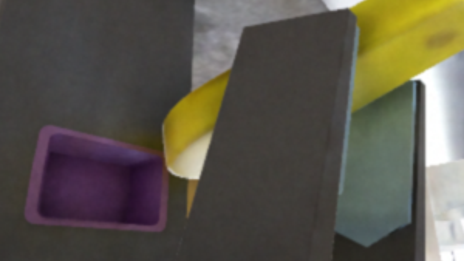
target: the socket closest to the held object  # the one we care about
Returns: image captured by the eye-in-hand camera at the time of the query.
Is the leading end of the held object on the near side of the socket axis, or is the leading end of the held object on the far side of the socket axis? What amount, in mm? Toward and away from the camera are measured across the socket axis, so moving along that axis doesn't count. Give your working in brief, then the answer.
Leading end at (178, 157), socket at (108, 182)
Gap along the axis ≈ 1.5 mm
Pushed straight in, it lands at (174, 158)
Its miss has a component of 69.3 px to the far side
Scale that way ≈ 3.02 px/mm
Offset = 69.3 / 3.02 = 22.9 mm
Answer: 22.9 mm to the far side
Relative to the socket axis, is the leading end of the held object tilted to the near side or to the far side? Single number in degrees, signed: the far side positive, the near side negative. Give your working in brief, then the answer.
If it were straight, the held object would be seen about 48° from end-on
It's seen about 55° from end-on
Its back end leans 55 - 48 = 7° to the far side, so its leading end points to the near side
Answer: -7
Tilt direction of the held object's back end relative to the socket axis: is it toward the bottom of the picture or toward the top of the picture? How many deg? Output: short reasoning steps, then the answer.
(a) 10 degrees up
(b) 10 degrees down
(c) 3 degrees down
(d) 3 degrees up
Leading end at (178, 157)
50 mm back along its center line: (324, 77)
If it were straight, that would be at (328, 109)
The difference has a component of 32.3 px toward the top of the picture
At about 3.77 px/mm, that's 32.3 / 3.77 = 8.6 mm
Its back end leans asin(8.6 / 50) = 10° that way, so its leading end points toward the bottom of the picture
Answer: a
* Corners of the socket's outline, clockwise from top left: (50, 131), (163, 156), (159, 226), (34, 217)
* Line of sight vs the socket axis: 41 degrees
